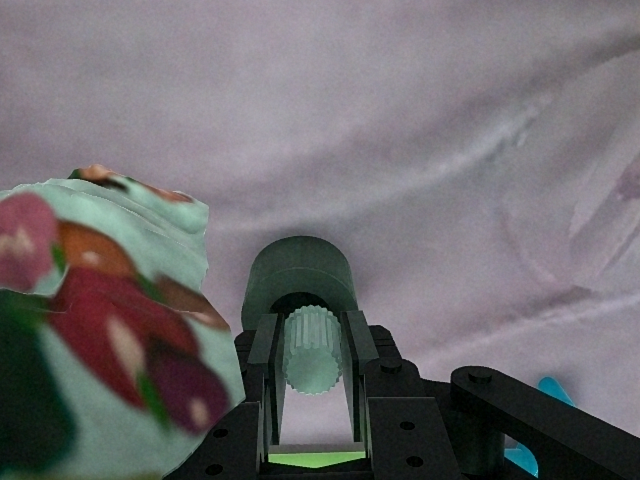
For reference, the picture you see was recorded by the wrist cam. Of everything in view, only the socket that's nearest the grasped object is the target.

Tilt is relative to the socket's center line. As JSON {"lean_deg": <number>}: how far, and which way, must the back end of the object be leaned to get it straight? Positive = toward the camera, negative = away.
{"lean_deg": -8}

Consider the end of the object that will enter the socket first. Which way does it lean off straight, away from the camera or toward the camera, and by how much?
Away from the camera, 8°

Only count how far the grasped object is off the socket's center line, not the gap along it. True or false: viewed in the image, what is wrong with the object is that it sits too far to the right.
True

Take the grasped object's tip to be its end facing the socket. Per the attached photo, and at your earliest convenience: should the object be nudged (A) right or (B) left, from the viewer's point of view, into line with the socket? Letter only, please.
B
